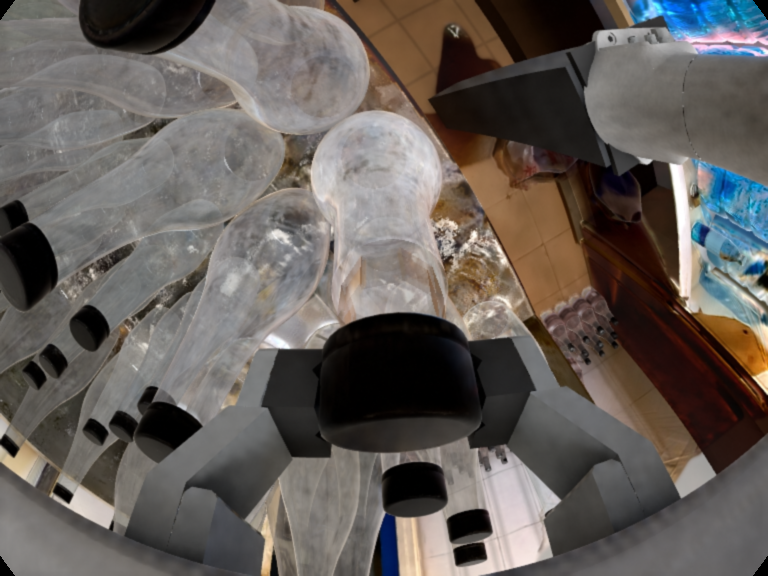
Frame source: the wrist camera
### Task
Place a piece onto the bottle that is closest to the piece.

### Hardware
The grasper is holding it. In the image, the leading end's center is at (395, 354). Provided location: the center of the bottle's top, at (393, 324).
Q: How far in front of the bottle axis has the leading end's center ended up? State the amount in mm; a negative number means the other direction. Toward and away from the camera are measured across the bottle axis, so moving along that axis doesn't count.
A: -3

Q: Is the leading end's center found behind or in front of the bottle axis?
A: Behind

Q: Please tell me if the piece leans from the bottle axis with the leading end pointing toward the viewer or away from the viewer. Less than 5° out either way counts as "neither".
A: Toward

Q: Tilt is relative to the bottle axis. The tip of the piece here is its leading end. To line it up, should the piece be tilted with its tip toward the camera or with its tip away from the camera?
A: Tilt it 19° with its tip away from the camera.

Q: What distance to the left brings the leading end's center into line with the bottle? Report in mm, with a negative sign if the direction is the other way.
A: 0

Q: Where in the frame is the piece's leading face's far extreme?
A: (399, 383)

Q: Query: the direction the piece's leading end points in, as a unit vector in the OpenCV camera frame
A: [-0.04, -0.76, 0.65]

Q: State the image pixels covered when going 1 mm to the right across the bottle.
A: 4.6

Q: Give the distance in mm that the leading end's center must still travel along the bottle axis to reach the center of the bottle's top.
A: 7 mm

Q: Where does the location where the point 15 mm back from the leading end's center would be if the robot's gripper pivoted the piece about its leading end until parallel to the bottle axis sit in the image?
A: (401, 412)

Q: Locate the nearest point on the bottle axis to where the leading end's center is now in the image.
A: (395, 343)

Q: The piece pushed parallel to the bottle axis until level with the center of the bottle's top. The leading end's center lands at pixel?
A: (393, 335)
